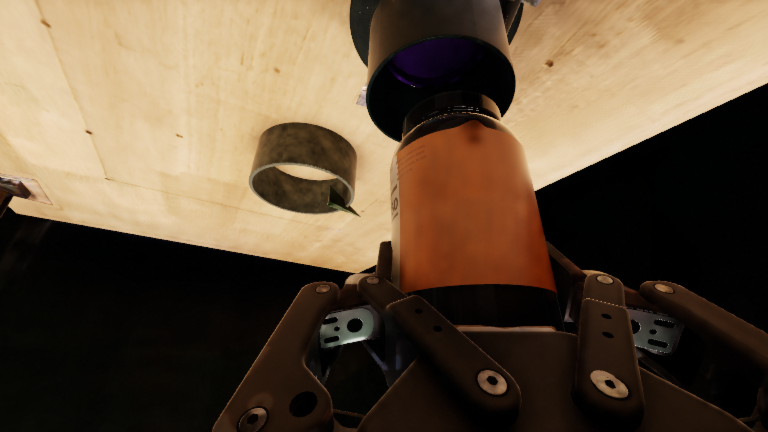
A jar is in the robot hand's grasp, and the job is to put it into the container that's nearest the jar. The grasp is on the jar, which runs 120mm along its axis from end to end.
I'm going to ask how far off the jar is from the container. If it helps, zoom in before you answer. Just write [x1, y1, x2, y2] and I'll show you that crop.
[280, 0, 700, 420]
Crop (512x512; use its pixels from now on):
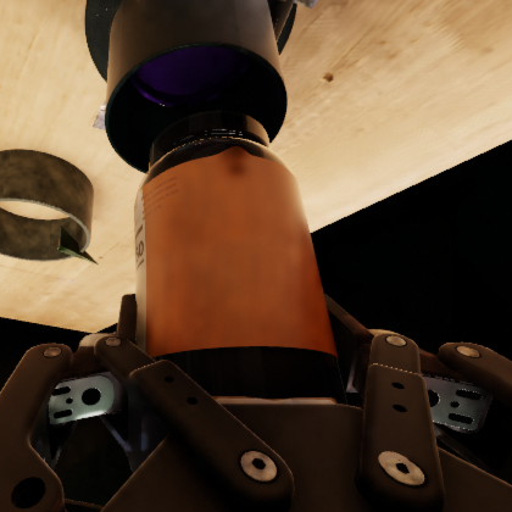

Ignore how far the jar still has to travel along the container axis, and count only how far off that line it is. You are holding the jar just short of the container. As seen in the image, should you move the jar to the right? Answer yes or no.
No

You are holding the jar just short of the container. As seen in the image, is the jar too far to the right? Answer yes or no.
Yes

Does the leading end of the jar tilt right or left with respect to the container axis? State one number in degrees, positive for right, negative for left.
-1

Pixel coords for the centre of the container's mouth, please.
(192, 126)

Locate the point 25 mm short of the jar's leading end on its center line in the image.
(211, 199)

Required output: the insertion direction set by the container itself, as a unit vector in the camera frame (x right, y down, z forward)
[0.03, -0.90, 0.43]

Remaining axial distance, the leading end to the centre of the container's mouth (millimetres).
4.7 mm

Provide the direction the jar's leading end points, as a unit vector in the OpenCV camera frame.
[0.01, -0.90, 0.43]

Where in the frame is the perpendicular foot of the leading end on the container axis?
(193, 134)

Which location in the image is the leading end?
(207, 156)

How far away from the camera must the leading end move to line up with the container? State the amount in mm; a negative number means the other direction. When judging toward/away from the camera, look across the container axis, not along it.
-15.8

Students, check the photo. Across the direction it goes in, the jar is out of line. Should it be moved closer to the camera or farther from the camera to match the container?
Closer

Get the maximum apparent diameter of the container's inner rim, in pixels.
176

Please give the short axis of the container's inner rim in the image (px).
129

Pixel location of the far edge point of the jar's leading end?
(208, 190)

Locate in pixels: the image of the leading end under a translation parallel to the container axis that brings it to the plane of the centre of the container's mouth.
(206, 148)
